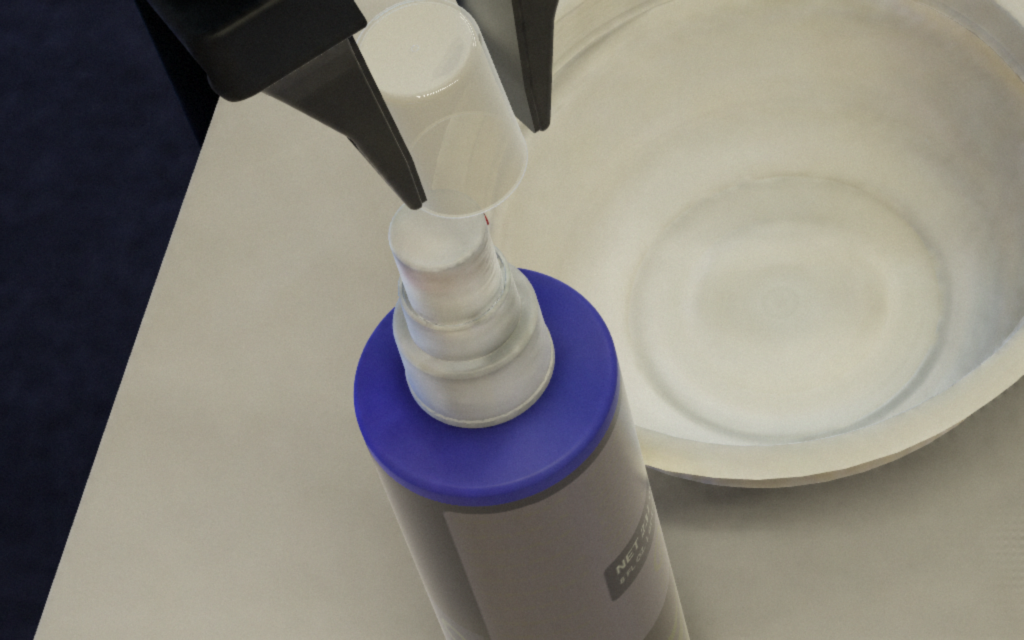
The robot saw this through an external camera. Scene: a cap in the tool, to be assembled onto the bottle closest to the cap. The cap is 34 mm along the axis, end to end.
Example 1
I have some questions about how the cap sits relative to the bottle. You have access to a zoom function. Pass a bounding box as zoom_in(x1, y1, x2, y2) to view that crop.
zoom_in(310, 20, 640, 350)
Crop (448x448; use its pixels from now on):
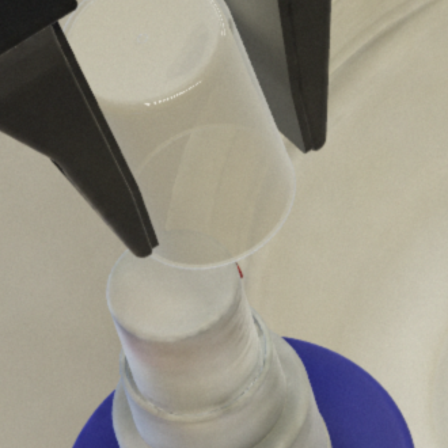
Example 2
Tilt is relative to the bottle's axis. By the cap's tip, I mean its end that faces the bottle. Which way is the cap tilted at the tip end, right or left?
Right
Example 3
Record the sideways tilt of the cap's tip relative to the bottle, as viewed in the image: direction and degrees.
Right, 4°
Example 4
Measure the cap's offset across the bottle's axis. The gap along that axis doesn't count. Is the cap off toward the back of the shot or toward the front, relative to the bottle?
Toward the back
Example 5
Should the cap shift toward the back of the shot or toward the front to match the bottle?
Toward the front
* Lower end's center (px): [209, 196]
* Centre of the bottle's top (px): [171, 281]
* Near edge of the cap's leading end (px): [232, 263]
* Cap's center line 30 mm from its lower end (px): [150, 56]
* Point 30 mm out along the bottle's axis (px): [125, 145]
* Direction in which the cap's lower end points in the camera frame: [0.22, 0.51, 0.83]
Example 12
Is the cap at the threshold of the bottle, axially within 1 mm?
No
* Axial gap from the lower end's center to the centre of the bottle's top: 12.6 mm
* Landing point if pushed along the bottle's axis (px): [227, 252]
